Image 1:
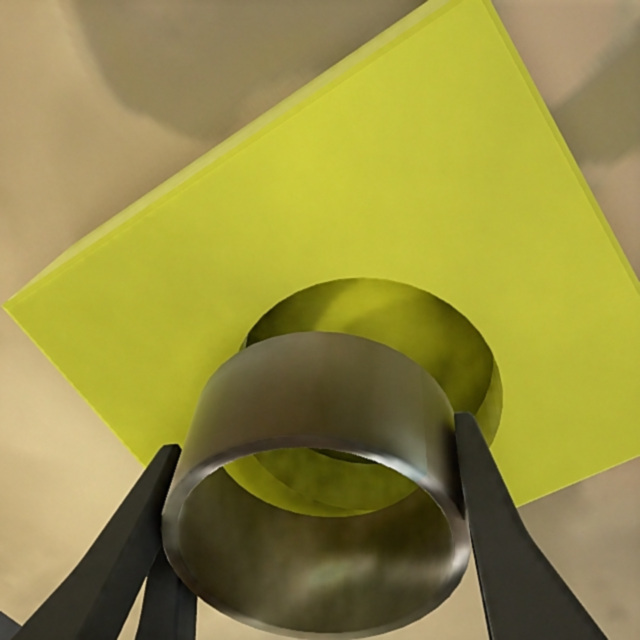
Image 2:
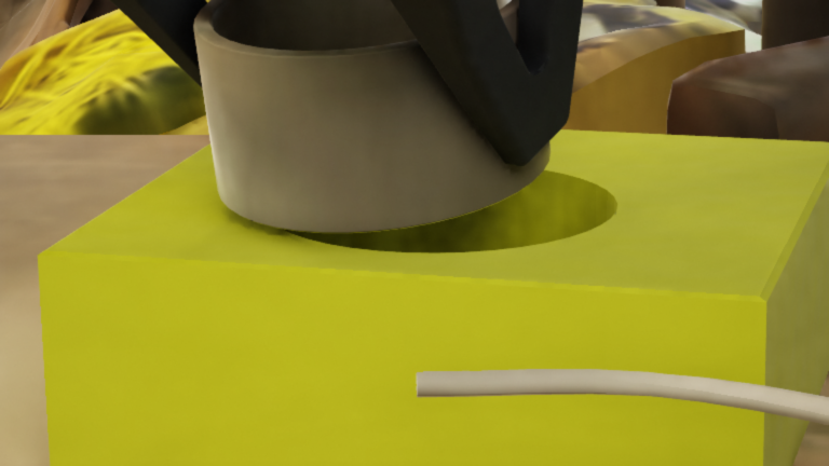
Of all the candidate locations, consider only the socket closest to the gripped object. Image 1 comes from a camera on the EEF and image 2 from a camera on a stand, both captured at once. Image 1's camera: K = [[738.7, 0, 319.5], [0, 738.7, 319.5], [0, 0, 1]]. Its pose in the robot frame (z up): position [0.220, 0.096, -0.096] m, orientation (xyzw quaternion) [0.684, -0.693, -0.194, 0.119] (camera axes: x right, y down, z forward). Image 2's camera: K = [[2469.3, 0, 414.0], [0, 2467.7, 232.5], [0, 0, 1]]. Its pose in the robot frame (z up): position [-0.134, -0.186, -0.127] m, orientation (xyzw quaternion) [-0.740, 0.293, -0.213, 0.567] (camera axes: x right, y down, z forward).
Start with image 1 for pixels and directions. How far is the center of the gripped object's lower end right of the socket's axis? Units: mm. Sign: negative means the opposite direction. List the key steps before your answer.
Leading end at [324, 437], socket at [364, 403]
Gap along the axis ≈ 5.5 mm
Pushed straight in, it lands at [326, 422]
Its miss has a component of 34.4 px left
Scale that way ≈ 4.62 px/mm
Offset = 34.4 / 4.62 = 7.4 mm
Final answer: -7.4
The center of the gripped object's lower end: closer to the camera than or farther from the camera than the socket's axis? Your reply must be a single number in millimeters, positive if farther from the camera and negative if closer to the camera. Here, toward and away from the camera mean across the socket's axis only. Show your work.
Image 1: leading end at [324, 437], socket at [364, 403]
Image 2: leading end at [384, 169], socket at [441, 204]
Let g be the gap along the axis, d the offset away from image 1's camera, and s the offset to the right in image 1
s ≈ -7.4 mm
In image 1 it looks 8.0 mm out along the axis: 0.53 g + 0.85 d + 0.04 s = 8.0
In image 2 it looks 6.0 mm out along the axis: 0.97 g - 0.15 d - 0.21 s = 6.0
Solving: g = 5.6 mm, d = 6.3 mm
Final answer: 6.3
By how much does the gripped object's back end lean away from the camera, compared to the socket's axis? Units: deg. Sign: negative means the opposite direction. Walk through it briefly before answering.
Leading end at [324, 437]
20 mm back along its center line: [317, 510]
If it were straight, that would be at [314, 498]
The difference has a component of 11.8 px farther from the camera
At about 4.18 px/mm, that's 11.8 / 4.18 = 2.8 mm
Its back end leans asin(2.8 / 20) = 8° that way, so its leading end points closer to the camera
Final answer: 8
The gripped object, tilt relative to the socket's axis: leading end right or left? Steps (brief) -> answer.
Leading end at [324, 437]
20 mm back along its center line: [317, 510]
If it were straight, that would be at [314, 498]
The difference has a component of 4.3 px right
At about 5.3 px/mm, that's 4.3 / 5.3 = 0.8 mm
Its back end leans asin(0.8 / 20) = 2° that way, so its leading end points left
Final answer: left
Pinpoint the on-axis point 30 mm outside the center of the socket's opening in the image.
[356, 493]
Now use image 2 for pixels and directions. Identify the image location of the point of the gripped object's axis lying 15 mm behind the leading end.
[373, 84]
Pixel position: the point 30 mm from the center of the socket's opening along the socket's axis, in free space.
[438, 26]
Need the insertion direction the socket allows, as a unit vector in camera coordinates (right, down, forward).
[0.02, 0.96, 0.27]
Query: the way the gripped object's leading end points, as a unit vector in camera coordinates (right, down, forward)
[0.11, 0.92, 0.37]
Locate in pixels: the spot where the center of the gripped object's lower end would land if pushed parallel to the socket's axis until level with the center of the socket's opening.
[384, 202]
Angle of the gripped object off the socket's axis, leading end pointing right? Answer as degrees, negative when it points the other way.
5
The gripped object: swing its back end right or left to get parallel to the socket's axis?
right
